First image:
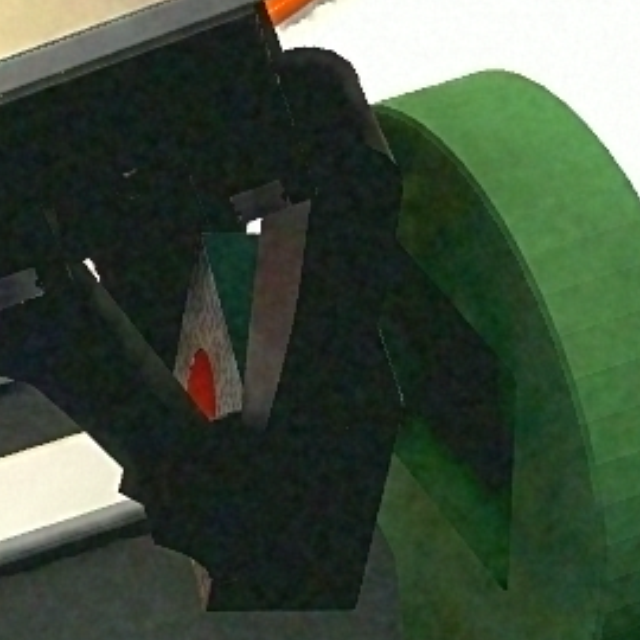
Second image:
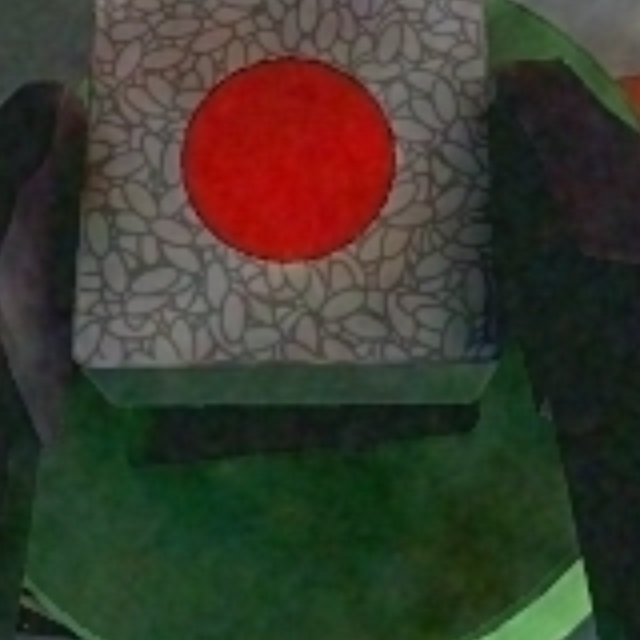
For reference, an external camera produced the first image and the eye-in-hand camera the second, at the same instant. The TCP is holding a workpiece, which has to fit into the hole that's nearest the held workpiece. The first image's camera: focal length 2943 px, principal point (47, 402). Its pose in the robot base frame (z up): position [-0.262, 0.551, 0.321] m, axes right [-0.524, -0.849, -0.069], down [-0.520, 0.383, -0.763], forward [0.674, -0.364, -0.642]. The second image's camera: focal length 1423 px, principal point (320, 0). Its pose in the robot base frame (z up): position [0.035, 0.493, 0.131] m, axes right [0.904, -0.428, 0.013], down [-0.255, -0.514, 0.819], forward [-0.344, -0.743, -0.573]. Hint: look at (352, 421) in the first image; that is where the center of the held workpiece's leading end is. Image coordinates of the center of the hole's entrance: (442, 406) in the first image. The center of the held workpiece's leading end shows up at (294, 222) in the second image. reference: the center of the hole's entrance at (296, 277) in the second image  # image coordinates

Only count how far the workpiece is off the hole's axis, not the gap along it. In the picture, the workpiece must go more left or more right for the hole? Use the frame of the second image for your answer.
More left
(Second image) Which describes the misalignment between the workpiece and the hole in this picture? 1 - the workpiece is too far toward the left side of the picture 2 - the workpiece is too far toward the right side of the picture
2
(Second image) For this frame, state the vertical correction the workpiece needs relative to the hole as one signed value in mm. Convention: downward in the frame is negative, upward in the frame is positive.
-0.7 mm
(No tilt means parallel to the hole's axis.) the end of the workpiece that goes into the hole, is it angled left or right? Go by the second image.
left
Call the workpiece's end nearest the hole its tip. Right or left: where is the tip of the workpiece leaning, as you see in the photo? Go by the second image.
left
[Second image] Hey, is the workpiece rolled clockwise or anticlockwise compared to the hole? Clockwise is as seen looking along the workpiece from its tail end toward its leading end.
Clockwise
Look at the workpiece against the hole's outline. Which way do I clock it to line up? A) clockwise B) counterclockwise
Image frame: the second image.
B
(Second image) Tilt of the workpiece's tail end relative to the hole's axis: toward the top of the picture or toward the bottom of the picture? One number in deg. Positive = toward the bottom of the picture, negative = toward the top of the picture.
+10
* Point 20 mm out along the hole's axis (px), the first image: (306, 451)
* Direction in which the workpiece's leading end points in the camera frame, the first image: [0.99, 0.00, 0.16]
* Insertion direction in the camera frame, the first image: [0.92, -0.29, 0.25]
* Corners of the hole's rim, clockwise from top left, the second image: (144, 151), (453, 102), (480, 430), (124, 468)
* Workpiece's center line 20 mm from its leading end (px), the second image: (288, 158)
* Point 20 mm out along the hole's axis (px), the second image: (236, 196)
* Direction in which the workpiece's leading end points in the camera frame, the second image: [0.01, 0.42, 0.91]
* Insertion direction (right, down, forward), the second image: [0.28, 0.55, 0.79]
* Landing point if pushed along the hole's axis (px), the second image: (325, 267)
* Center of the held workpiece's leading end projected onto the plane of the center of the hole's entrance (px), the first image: (430, 395)
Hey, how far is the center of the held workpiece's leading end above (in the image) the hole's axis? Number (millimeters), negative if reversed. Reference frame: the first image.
+1.8
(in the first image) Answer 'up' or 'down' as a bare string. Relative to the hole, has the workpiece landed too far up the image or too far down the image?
up
